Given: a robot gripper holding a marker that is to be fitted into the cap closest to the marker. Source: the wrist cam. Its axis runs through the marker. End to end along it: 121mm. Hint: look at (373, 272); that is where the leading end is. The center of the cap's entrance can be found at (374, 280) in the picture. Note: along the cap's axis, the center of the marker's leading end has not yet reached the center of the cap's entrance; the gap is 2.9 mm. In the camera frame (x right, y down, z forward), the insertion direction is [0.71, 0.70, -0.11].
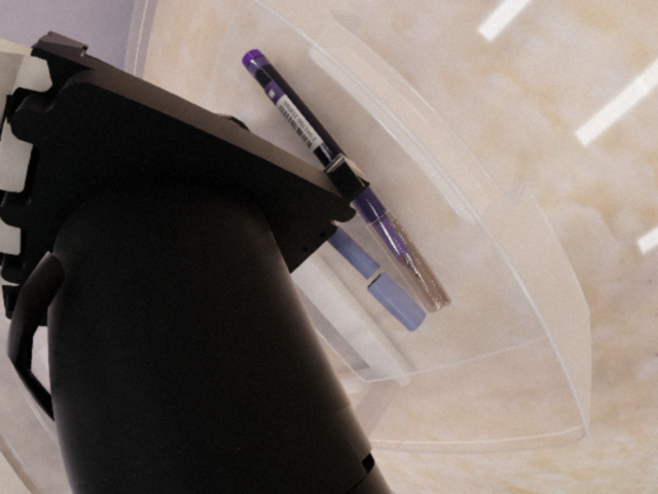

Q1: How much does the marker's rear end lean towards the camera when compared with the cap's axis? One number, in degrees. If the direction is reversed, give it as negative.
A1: 0

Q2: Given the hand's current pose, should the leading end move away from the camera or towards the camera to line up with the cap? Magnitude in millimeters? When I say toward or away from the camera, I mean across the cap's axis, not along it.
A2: Can't tell exactly from this view: probably between 14.0 mm towards and 14.0 mm away. A closer look or another angle would help.

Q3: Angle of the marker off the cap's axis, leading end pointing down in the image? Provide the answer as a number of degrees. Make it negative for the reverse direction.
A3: 0

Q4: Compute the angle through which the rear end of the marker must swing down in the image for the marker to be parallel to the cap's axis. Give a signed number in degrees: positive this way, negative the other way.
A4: 0

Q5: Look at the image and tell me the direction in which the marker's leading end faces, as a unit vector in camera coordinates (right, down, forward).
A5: [0.71, 0.69, -0.10]

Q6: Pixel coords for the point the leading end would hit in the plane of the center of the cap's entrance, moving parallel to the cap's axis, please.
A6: (378, 277)
